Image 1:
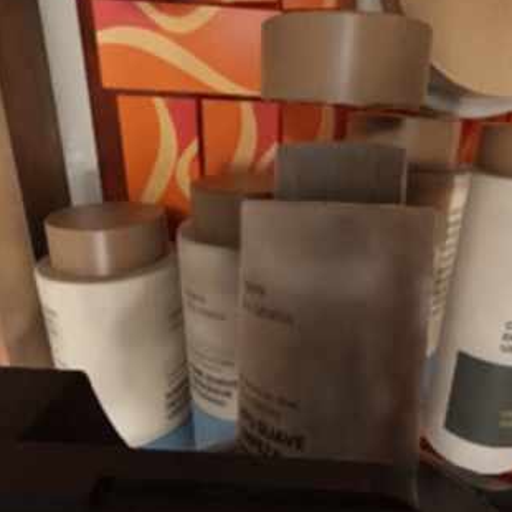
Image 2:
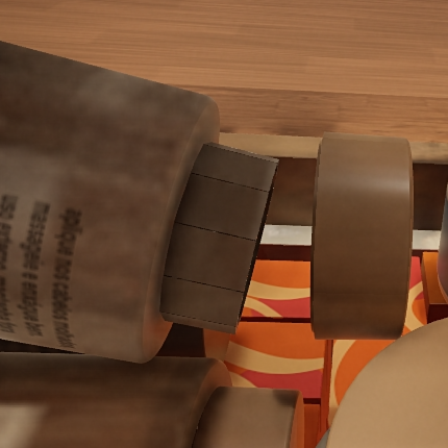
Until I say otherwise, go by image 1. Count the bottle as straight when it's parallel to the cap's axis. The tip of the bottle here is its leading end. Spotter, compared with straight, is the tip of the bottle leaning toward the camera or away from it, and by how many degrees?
Away from the camera, 12°
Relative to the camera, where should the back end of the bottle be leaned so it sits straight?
Away from the camera
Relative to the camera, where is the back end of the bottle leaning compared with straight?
Toward the camera
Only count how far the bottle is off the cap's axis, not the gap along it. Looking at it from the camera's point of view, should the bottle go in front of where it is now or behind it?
front
